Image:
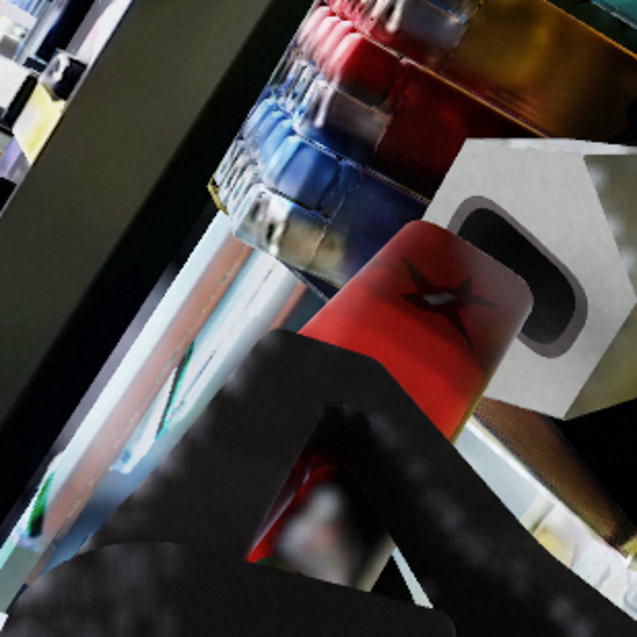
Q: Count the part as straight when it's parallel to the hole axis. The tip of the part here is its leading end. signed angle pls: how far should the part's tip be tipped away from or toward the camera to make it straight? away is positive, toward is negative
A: -20.0°
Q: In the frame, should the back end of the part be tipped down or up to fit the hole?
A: up
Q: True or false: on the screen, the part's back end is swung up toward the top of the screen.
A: False
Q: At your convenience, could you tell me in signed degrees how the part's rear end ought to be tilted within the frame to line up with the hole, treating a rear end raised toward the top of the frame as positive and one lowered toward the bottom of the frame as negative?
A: +17.8°
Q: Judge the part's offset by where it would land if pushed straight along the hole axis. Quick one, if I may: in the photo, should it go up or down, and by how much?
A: Down, 1.4 mm
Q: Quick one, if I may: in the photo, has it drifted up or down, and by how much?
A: Up, 1.4 mm
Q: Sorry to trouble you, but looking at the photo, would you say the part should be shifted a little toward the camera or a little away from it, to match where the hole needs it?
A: away
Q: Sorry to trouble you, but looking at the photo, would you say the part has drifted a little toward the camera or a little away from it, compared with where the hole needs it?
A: toward
